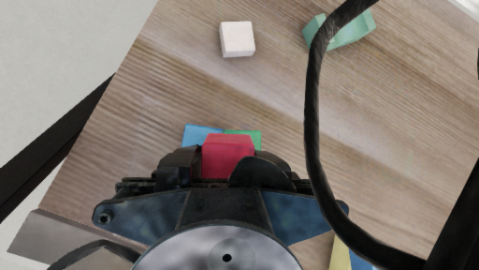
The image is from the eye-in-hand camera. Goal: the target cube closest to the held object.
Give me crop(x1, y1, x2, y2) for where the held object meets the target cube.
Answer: crop(180, 110, 310, 240)
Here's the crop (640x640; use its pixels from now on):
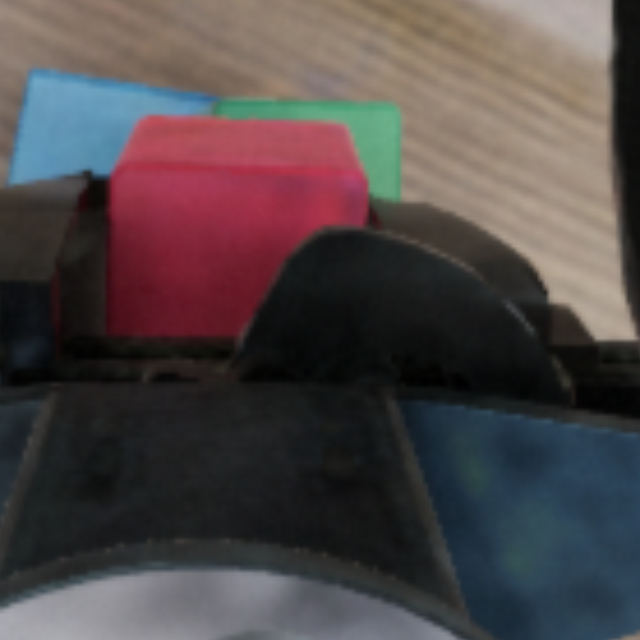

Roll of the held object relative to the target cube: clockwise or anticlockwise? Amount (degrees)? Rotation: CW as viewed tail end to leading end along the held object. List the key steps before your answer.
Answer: Across its leading end, its midline runs from (130, 217) to (341, 228)
Matched to the target cube, that would run from (129, 220) to (342, 225)
So it's rolled about 2° clockwise
Answer: 2 deg clockwise

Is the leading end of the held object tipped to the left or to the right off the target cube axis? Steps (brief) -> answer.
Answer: Leading end at (236, 222)
20 mm back along its center line: (236, 267)
If it were straight, that would be at (261, 225)
The difference has a component of 24.1 px to the left
At about 8.01 px/mm, that's 24.1 / 8.01 = 3.0 mm
Its tail end leans asin(3.0 / 20) = 9° that way, so its leading end points to the right
Answer: Right

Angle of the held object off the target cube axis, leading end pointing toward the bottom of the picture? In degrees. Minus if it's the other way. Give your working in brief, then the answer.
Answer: Leading end at (236, 222)
20 mm back along its center line: (236, 267)
If it were straight, that would be at (261, 225)
The difference has a component of 42.4 px toward the bottom of the picture
At about 8.15 px/mm, that's 42.4 / 8.15 = 5.2 mm
Its tail end leans asin(5.2 / 20) = 15° that way, so its leading end points toward the top of the picture
Answer: -15

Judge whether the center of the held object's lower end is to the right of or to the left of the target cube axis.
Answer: Left

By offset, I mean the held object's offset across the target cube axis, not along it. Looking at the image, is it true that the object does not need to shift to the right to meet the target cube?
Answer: No

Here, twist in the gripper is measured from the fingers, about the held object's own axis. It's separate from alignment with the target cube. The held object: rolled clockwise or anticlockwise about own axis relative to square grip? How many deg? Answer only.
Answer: 2 deg clockwise

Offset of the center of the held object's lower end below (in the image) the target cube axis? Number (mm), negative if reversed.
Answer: 3.6

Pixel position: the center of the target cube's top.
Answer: (308, 197)

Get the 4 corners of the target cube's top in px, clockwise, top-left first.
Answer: (210, 96), (403, 100), (404, 296), (208, 298)

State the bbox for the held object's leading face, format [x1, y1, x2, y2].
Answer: [125, 109, 350, 331]

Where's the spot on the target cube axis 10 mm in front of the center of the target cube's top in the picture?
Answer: (323, 196)

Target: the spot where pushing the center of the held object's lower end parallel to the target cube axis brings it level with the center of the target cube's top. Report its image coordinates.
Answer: (227, 222)
